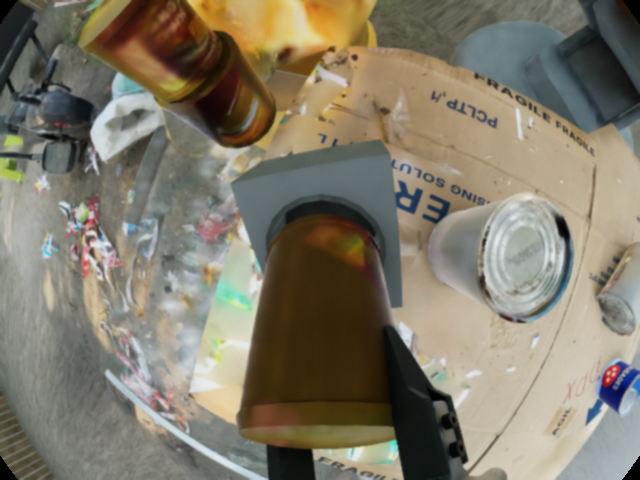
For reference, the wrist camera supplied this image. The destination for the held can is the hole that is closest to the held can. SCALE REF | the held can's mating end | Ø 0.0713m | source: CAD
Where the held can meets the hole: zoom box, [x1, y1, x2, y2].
[160, 120, 520, 480]
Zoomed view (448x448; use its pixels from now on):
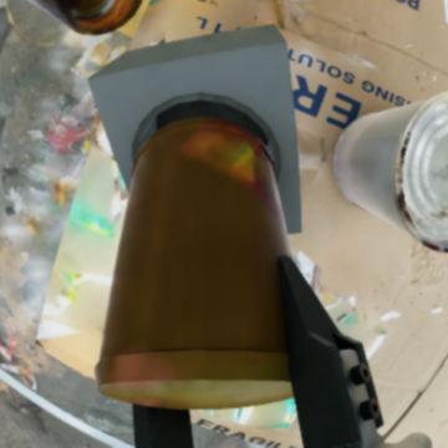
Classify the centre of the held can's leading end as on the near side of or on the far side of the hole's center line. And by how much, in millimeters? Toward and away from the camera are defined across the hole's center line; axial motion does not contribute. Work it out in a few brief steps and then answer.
Leading end at [203, 174], hole at [205, 165]
Gap along the axis ≈ 7.9 mm
Pushed straight in, it lands at [205, 165]
Its miss has a component of 0.3 px to the far side
Scale that way ≈ 1.6 px/mm
Offset = 0.3 / 1.6 = 0.2 mm
Final answer: far side, 0.2 mm
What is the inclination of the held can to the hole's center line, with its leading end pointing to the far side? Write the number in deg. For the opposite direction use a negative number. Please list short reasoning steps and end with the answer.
Leading end at [203, 174]
50 mm back along its center line: [205, 258]
If it were straight, that would be at [188, 246]
The difference has a component of 11.1 px to the far side
At about 1.68 px/mm, that's 11.1 / 1.68 = 6.6 mm
Its rear end leans asin(6.6 / 50) = 8° that way, so its leading end points to the near side
Final answer: -8
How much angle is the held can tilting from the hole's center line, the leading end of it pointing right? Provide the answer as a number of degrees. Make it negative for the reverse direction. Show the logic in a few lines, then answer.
Leading end at [203, 174]
50 mm back along its center line: [205, 258]
If it were straight, that would be at [188, 246]
The difference has a component of 19.2 px right
At about 2.55 px/mm, that's 19.2 / 2.55 = 7.5 mm
Its rear end leans asin(7.5 / 50) = 9° that way, so its leading end points left
Final answer: -9
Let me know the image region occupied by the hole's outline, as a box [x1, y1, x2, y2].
[138, 100, 274, 218]
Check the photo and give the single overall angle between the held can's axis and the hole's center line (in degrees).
12 degrees
